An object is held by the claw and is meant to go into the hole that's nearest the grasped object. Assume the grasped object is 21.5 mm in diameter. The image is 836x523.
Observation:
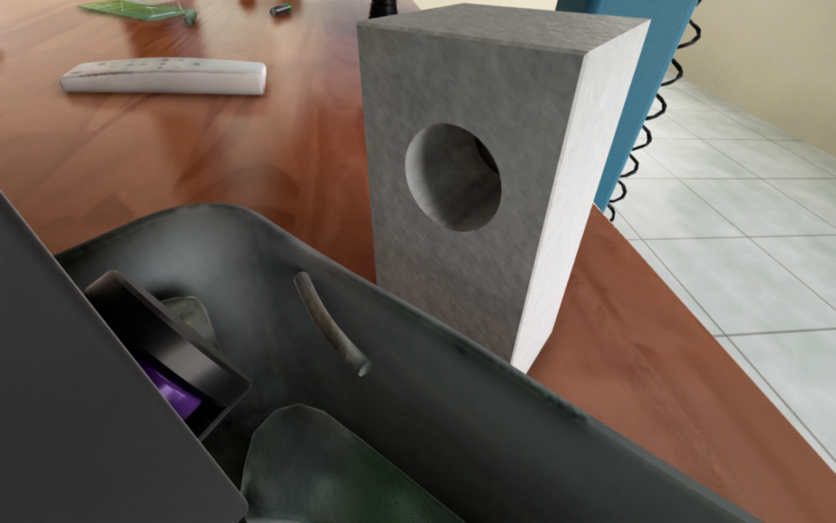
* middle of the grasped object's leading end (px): (188, 328)
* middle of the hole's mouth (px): (449, 181)
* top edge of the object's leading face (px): (116, 268)
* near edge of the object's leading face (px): (185, 332)
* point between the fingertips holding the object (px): (72, 494)
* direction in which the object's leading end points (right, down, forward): [0.59, -0.69, 0.41]
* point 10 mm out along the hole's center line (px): (423, 199)
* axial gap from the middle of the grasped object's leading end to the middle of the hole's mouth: 57.0 mm
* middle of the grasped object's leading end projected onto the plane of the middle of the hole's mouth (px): (440, 168)
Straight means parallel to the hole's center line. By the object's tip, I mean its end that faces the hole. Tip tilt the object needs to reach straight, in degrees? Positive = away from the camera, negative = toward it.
+13.0°
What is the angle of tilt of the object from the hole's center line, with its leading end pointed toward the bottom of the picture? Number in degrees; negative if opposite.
-11.0
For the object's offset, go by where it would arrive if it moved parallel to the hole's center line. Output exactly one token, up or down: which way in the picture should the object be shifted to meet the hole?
down
